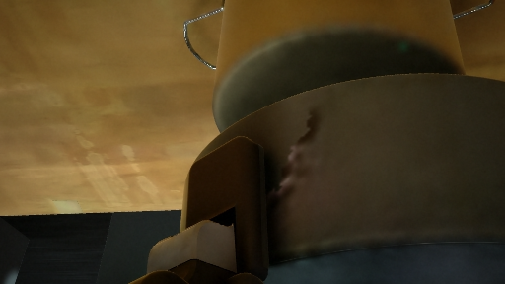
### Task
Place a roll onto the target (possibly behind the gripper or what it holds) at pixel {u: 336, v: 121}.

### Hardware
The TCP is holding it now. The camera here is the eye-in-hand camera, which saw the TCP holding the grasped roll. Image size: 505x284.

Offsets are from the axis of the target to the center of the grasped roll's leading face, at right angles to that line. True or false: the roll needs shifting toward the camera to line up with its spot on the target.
True
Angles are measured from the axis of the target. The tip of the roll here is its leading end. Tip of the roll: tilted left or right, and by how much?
Left by 3°
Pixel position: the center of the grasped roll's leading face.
(376, 202)
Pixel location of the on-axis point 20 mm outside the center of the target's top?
(338, 167)
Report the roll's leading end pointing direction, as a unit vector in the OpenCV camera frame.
[0.01, -0.82, 0.57]
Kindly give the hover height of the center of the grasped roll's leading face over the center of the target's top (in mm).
22 mm
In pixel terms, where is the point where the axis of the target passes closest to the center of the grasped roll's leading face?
(338, 172)
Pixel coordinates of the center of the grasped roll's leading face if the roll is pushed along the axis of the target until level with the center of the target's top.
(372, 153)
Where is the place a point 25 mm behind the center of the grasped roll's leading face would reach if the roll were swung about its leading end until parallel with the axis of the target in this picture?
(382, 267)
